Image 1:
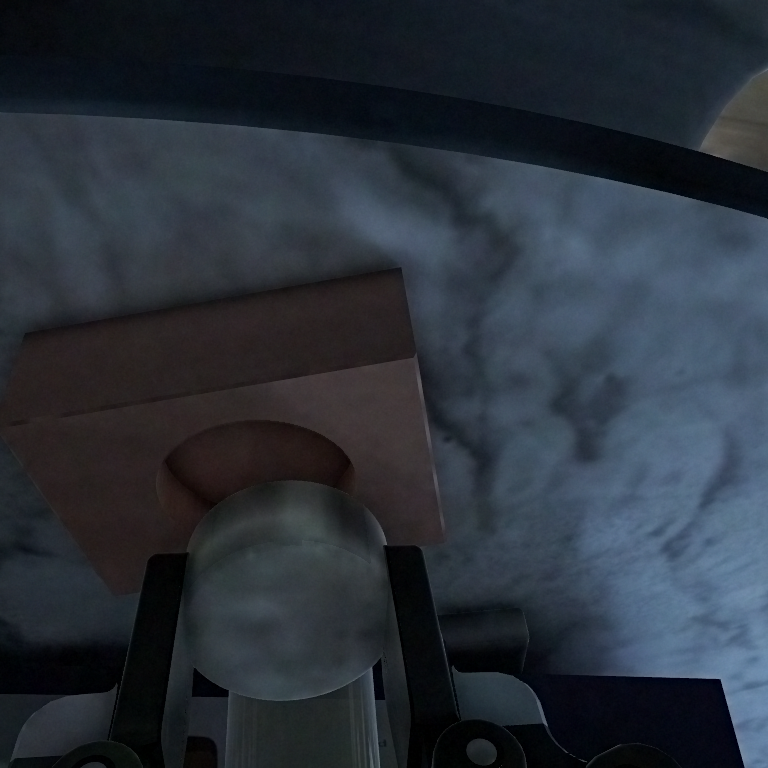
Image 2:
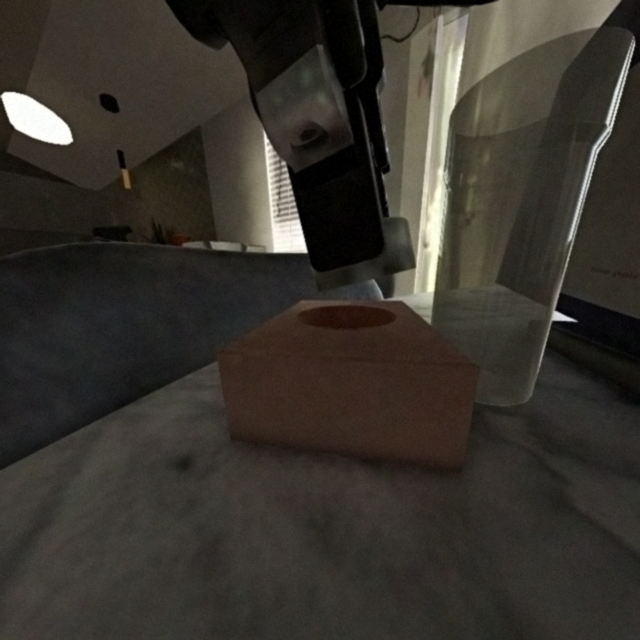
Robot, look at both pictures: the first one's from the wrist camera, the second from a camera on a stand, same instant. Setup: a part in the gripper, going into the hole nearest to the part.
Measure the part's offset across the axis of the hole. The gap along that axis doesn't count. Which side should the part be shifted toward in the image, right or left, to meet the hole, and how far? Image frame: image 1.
Left, 6 mm
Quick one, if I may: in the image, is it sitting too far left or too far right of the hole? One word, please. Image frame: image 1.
right
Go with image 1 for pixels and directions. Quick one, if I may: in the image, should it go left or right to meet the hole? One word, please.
left
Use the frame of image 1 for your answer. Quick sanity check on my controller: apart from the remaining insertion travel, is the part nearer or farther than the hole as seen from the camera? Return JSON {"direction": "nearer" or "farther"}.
{"direction": "farther"}
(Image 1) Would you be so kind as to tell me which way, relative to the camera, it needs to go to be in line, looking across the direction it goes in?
Toward the camera
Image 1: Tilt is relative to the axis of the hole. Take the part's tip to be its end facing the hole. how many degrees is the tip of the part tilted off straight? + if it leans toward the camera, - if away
-14°
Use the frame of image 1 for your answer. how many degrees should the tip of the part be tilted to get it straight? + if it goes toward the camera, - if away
+14°
